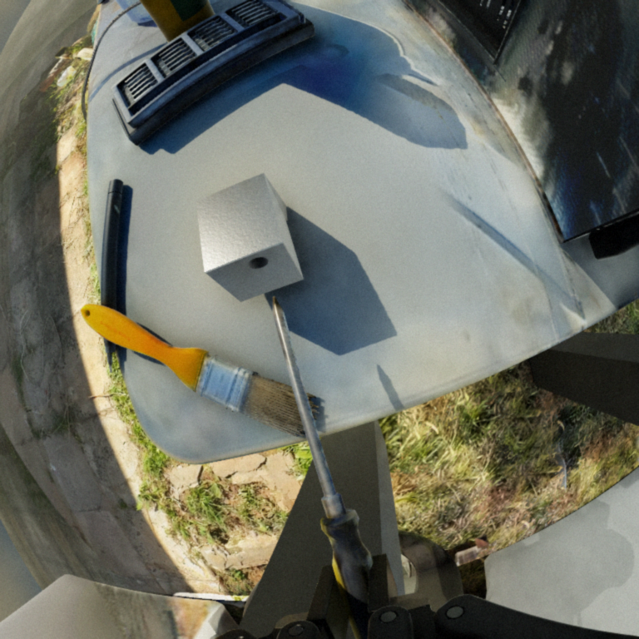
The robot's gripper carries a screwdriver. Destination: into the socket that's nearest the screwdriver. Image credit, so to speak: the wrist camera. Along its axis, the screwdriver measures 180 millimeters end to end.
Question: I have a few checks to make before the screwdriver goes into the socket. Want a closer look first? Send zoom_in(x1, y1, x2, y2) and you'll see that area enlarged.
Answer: zoom_in(210, 240, 340, 370)
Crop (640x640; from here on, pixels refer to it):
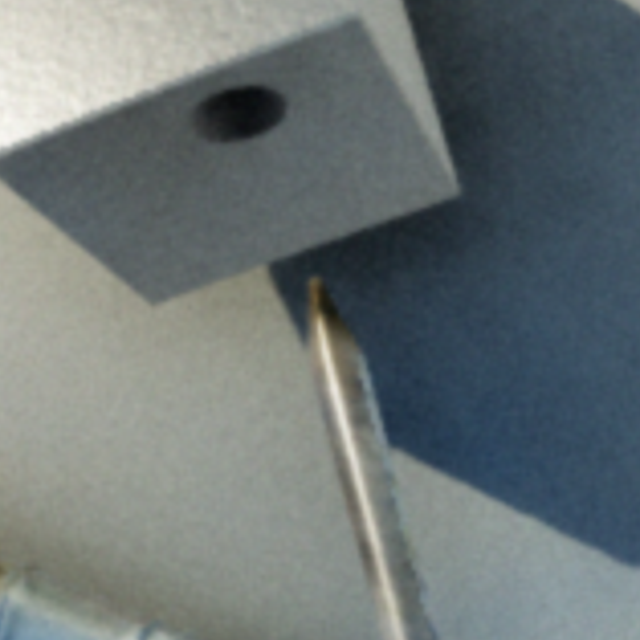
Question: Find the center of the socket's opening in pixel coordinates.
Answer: (238, 114)
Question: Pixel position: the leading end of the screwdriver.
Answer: (315, 279)
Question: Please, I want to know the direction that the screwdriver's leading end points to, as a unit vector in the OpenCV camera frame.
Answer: [-0.27, -0.92, 0.30]
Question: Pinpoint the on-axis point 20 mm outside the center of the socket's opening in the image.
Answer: (286, 314)
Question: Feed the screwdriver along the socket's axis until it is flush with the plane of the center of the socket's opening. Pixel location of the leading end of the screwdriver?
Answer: (275, 122)
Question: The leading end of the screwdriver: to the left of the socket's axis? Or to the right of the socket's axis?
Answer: right
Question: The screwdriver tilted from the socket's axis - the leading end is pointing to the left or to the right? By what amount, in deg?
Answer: right, 1 degree
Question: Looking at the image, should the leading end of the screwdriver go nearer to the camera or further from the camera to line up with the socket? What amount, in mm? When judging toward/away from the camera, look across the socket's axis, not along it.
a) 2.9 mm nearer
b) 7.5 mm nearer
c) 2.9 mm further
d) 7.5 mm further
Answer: a
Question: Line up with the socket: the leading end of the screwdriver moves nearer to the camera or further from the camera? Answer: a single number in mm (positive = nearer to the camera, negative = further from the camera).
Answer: 2.9
